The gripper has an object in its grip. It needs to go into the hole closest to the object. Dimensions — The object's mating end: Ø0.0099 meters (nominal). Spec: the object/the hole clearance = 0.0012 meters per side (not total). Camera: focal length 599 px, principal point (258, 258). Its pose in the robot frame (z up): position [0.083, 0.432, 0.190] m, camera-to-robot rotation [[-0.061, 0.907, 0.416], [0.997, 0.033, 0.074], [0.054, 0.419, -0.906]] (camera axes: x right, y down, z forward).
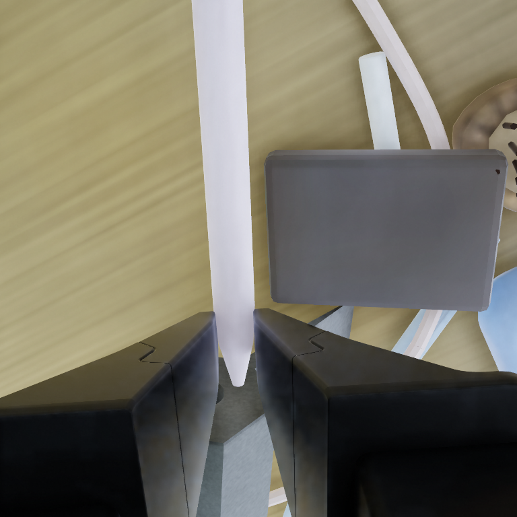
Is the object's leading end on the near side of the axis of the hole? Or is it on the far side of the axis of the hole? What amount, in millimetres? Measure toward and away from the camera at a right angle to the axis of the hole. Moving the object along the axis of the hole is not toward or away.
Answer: Near side, 6.8 mm
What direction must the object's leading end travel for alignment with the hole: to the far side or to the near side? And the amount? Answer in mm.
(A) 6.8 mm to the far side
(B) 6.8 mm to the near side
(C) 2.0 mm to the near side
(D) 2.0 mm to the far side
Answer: A
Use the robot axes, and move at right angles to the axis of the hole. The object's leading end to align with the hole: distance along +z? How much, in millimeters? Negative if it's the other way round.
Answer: -7.0
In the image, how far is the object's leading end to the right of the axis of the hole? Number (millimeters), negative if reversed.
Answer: 9.5
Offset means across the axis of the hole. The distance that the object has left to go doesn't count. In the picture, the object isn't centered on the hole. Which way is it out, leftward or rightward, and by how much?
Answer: Rightward, 9.5 mm
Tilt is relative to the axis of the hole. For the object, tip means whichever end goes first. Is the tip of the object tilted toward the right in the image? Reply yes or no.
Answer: yes
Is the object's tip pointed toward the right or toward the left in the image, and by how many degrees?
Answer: Toward the right, 5°
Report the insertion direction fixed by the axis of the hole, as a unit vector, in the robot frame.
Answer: [1.00, 0.00, 0.00]
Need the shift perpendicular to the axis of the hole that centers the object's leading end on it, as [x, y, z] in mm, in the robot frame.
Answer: [0.0, -9.4, -7.0]
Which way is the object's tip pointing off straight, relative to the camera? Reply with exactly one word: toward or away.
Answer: toward
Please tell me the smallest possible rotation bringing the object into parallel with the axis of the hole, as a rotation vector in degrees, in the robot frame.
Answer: [0, 2, -5]
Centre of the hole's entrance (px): (201, 392)
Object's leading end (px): (238, 383)
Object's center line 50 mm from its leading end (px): (228, 195)
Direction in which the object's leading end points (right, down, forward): [0.03, 0.92, 0.39]
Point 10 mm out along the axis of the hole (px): (202, 361)
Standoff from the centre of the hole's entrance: 8.4 mm
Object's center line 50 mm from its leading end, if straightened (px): (248, 197)
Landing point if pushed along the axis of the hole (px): (236, 409)
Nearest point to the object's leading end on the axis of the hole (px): (202, 366)
